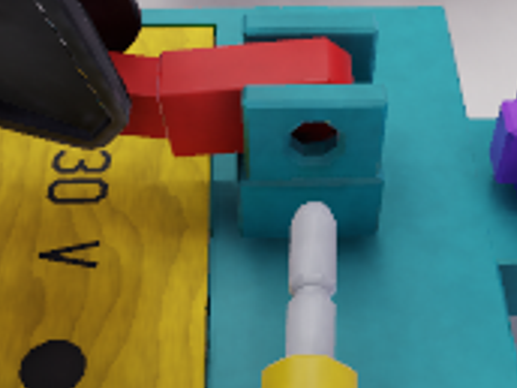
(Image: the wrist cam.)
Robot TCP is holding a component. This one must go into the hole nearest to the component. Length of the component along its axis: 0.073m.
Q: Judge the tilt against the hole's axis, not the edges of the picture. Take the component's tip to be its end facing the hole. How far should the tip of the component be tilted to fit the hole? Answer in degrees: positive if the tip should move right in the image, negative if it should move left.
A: -3°

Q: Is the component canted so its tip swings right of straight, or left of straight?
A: Right

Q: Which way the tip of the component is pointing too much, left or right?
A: It points too much to the right.

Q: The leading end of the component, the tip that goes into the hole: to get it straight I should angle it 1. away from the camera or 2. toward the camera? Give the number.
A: 1

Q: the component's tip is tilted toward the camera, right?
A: yes

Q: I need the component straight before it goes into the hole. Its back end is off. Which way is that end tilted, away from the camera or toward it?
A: Away from the camera.

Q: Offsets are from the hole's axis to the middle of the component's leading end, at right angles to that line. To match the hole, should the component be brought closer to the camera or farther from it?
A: Farther

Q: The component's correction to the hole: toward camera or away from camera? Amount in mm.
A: Away from camera, 5 mm.
